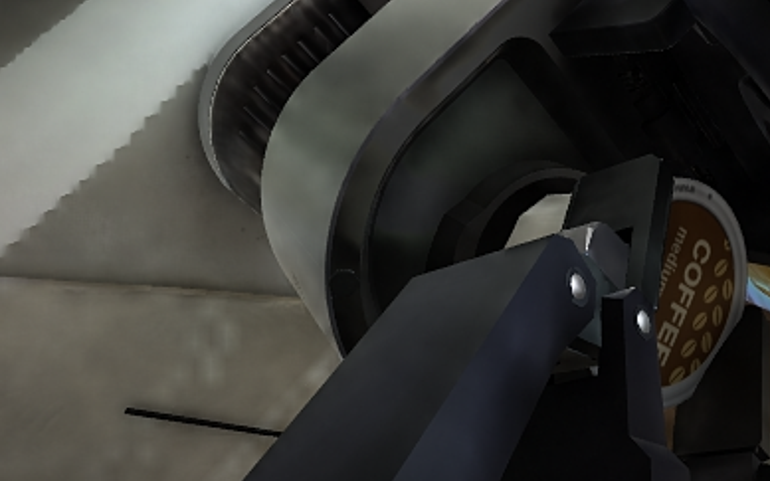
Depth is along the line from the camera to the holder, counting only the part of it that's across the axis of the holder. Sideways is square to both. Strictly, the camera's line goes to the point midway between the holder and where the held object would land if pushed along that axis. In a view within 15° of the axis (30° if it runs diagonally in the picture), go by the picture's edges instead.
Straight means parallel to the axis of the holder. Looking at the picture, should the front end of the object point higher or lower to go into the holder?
higher

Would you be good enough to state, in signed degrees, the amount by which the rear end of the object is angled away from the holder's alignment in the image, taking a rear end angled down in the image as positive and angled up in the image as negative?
-8°

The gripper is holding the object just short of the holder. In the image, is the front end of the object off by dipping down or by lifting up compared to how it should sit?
down
